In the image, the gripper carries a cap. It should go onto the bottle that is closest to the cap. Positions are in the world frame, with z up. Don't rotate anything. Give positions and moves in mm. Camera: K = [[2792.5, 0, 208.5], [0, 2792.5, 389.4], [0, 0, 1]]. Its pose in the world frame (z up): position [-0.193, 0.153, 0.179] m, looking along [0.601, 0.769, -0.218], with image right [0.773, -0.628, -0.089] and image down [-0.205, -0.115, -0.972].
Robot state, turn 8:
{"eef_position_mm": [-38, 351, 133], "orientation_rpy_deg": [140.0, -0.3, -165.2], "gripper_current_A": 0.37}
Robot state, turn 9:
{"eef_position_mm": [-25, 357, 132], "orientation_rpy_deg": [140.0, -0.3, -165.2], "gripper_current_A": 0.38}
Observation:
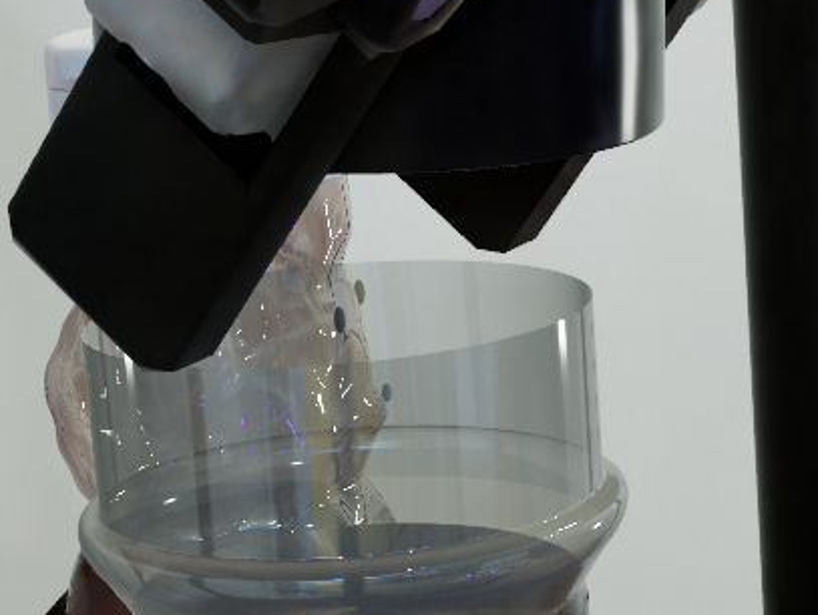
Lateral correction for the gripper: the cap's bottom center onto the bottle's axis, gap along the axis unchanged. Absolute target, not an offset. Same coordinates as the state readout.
[-29, 360, 132]
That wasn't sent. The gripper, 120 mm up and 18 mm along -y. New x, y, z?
[-25, 339, 252]
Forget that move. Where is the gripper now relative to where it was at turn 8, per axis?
[13, 6, -1]
